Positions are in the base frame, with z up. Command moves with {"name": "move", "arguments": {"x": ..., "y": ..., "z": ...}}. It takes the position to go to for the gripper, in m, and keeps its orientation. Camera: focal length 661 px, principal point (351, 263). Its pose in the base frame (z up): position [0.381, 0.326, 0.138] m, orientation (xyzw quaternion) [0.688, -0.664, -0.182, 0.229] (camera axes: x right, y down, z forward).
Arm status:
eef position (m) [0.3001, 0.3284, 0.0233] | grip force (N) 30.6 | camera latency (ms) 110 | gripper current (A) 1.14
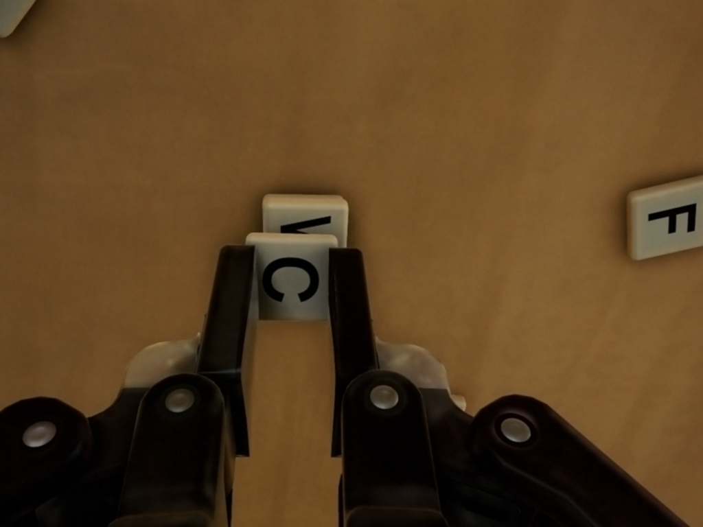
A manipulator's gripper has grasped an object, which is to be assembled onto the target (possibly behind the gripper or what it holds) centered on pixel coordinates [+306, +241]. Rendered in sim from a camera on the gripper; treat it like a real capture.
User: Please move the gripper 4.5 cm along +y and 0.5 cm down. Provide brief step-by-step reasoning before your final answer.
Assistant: Now at [0.3001, 0.3284, 0.0233]
Move by [0.0000, 0.0450, -0.0050]
x: 0.3001 + 0.0000 = 0.3001
y: 0.3284 + 0.0450 = 0.3734
z: 0.0233 - 0.0050 = 0.0183
=> {"name": "move", "arguments": {"x": 0.3001, "y": 0.3734, "z": 0.0183}}
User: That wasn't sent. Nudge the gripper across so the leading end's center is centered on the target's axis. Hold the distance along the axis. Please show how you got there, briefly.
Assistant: Now at [0.3001, 0.3284, 0.0233]
Move by [-0.0001, -0.0031, 0.0000]
x: 0.3001 - 0.0001 = 0.3000
y: 0.3284 - 0.0031 = 0.3253
z: 0.0233 + 0.0000 = 0.0233
=> {"name": "move", "arguments": {"x": 0.3000, "y": 0.3253, "z": 0.0233}}
